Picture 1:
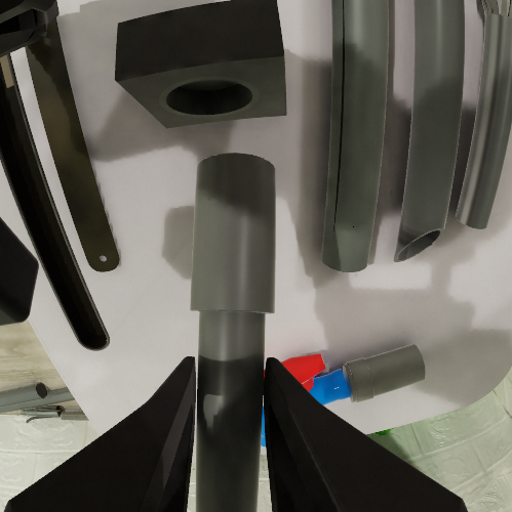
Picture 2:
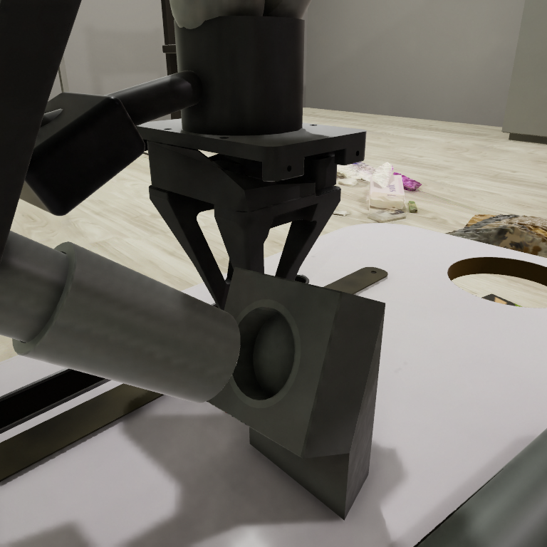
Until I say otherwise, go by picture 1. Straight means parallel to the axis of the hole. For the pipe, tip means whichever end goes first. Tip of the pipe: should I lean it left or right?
Left.
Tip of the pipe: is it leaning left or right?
Right.
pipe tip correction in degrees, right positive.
-5
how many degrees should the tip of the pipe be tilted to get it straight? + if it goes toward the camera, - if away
+11°
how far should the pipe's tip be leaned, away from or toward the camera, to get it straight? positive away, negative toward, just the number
-11°
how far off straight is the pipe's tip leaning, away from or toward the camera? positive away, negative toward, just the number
+11°
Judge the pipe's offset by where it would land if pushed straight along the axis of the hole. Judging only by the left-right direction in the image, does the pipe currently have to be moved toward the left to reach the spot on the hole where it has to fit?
Yes
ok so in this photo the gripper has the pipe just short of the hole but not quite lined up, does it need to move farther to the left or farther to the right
farther to the left
